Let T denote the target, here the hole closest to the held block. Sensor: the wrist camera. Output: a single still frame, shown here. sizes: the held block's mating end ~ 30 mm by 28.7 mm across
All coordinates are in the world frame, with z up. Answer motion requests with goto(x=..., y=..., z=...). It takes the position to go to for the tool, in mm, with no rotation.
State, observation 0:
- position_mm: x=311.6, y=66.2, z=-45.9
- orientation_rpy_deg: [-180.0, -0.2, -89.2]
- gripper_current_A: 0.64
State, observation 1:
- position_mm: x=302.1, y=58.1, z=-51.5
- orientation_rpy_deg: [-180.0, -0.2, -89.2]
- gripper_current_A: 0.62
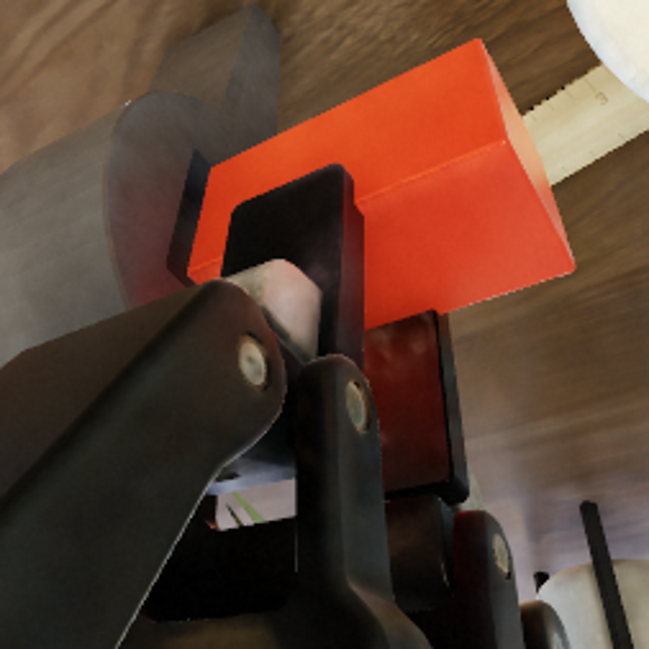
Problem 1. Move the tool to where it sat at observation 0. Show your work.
Now at x=302.1, y=58.1, z=-51.5
Move by x=9.5, y=8.1, z=5.6
x: 302.1 + 9.5 = 311.6
y: 58.1 + 8.1 = 66.2
z: -51.5 + 5.6 = -45.9
Answer: goto(x=311.6, y=66.2, z=-45.9)
